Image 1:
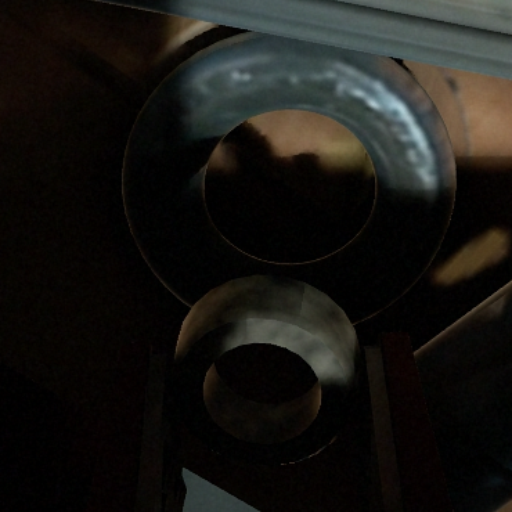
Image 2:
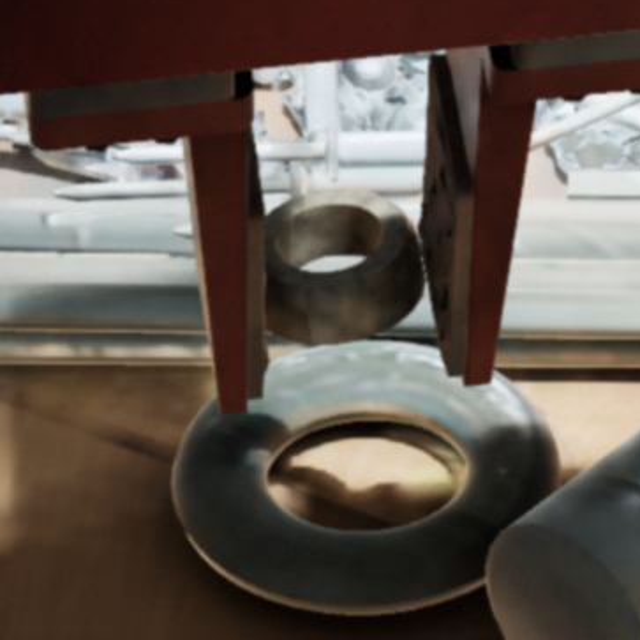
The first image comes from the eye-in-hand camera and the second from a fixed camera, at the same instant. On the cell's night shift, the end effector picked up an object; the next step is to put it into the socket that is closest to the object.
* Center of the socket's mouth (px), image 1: (290, 202)
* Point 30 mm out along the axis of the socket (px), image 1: (293, 301)
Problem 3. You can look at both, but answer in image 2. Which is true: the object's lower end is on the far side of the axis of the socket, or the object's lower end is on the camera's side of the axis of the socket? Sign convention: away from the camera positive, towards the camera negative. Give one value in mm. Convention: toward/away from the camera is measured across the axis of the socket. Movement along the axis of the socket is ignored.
-6.6
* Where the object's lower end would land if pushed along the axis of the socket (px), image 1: (270, 240)
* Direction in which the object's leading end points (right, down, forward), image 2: [0.09, 0.78, 0.62]
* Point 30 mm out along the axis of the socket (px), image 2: (356, 271)
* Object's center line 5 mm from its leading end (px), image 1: (264, 378)
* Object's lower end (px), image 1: (268, 356)
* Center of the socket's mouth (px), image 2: (365, 447)
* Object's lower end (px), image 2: (337, 288)
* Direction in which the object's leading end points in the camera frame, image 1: [0.05, -0.37, 0.93]
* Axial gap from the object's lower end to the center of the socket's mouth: 32.6 mm
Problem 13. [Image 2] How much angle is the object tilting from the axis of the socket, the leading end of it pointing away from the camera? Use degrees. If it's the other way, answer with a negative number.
-0.5
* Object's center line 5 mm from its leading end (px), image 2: (332, 257)
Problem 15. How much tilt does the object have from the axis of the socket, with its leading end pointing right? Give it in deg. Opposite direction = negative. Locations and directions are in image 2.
+4.8
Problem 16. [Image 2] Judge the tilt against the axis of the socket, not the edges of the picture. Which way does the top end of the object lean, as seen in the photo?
Left
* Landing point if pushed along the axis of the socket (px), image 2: (347, 481)
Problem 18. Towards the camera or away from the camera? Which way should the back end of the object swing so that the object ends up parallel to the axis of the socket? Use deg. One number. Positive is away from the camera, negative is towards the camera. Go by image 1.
+1.0
